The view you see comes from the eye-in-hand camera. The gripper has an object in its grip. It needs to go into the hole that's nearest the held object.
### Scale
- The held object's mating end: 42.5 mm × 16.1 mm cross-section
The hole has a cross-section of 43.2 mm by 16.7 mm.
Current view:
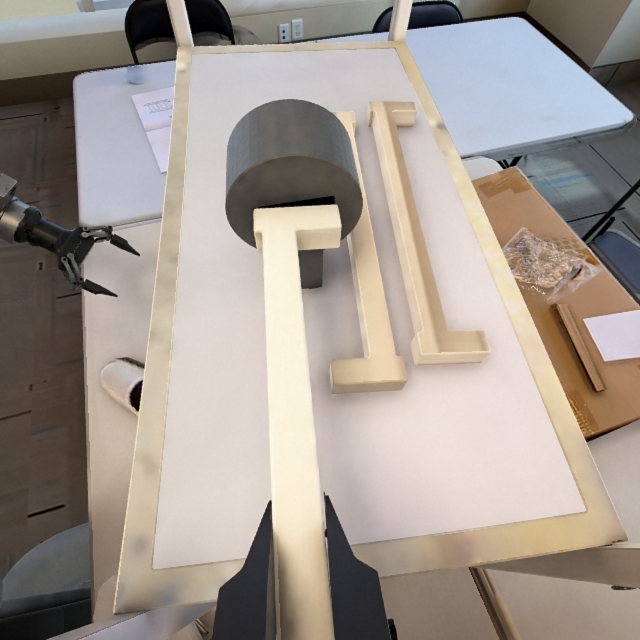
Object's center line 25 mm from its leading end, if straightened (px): x=299, y=255
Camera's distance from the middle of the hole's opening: 21.4 cm
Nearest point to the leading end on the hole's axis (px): x=296, y=220
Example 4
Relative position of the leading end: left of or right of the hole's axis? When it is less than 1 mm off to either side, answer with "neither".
neither
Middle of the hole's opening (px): x=295, y=213
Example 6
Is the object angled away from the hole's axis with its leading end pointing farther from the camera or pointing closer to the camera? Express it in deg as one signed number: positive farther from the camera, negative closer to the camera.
2
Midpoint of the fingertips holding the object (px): x=297, y=496
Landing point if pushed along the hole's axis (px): x=295, y=210
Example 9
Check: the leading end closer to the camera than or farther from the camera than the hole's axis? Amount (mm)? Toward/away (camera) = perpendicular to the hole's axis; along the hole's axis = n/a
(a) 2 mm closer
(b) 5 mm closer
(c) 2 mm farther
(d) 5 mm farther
a
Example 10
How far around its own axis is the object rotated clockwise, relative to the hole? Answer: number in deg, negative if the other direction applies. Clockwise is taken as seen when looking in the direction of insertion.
7
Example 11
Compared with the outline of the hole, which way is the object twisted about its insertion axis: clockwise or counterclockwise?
It's twisted clockwise.
